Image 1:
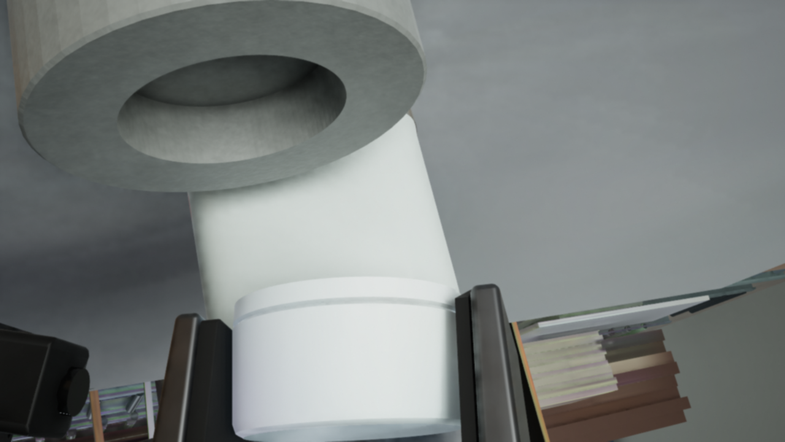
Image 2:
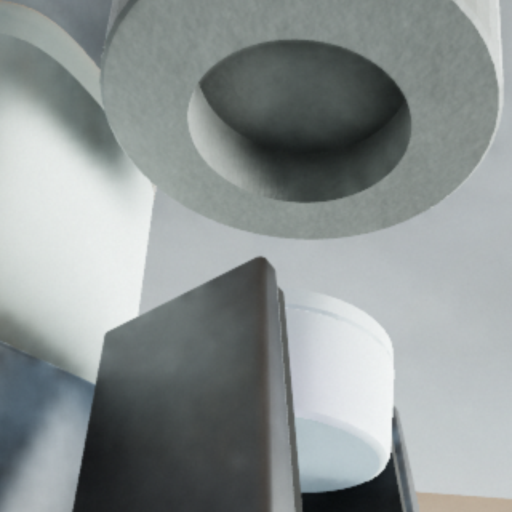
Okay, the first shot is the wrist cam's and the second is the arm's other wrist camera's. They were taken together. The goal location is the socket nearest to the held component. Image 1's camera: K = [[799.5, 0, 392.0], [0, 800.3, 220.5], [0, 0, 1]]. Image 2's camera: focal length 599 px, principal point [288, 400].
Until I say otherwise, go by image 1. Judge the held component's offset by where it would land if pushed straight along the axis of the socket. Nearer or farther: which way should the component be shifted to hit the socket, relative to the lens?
Nearer
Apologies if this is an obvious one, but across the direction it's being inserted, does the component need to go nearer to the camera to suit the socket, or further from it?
nearer
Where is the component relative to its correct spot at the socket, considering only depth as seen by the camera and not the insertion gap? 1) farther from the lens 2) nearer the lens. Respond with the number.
1
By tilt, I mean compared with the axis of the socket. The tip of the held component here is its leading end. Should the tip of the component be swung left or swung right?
It should be swung left.
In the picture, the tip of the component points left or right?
right
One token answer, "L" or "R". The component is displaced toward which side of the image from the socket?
R
